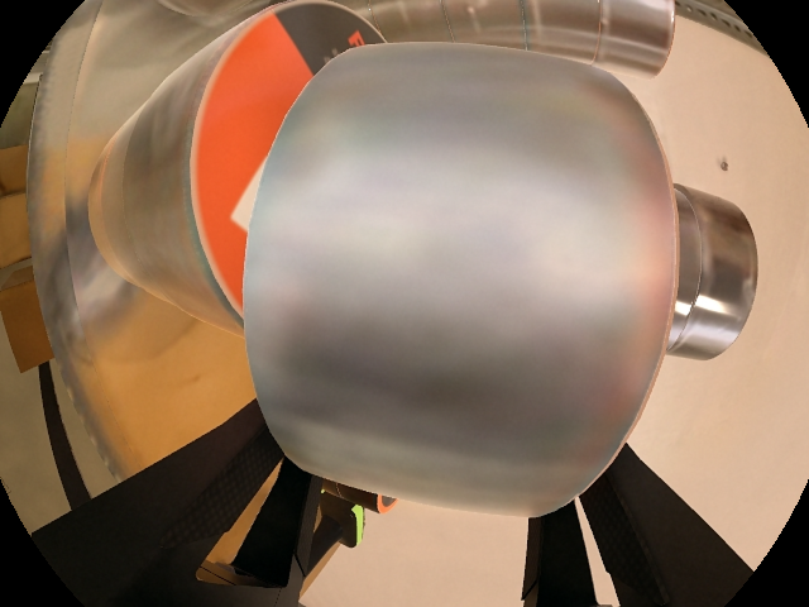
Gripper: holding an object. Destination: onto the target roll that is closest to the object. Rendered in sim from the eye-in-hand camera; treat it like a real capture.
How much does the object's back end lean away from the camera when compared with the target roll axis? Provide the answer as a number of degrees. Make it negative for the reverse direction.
10

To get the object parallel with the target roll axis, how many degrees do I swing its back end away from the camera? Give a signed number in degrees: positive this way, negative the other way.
-10

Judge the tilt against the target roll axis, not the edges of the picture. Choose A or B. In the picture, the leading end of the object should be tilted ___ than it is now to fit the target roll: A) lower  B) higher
A

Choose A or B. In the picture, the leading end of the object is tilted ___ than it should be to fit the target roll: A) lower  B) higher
B

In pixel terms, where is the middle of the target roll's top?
(359, 174)

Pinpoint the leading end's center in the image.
(380, 264)

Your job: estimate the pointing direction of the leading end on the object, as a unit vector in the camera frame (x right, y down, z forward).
[-0.97, -0.15, 0.18]

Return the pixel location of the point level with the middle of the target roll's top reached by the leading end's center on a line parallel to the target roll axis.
(344, 260)

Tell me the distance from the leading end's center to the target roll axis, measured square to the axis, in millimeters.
30
